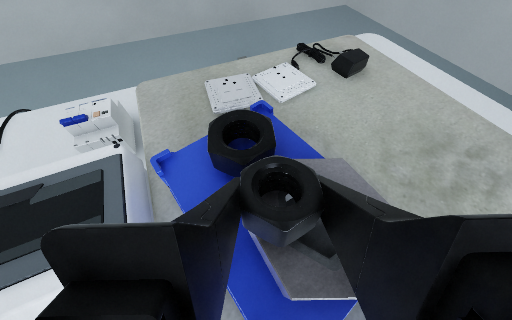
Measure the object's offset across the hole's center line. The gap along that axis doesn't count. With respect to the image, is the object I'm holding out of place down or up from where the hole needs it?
up

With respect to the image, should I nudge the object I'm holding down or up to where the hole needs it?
down

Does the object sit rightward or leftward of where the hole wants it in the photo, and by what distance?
Leftward, 29 mm

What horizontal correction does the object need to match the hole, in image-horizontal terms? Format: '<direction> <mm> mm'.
right 29 mm

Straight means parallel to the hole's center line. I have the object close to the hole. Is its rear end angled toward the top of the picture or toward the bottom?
Top

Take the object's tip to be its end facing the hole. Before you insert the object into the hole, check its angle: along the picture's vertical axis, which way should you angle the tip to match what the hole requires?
Up

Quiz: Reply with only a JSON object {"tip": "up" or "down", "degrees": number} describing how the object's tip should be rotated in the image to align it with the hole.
{"tip": "up", "degrees": 9.0}
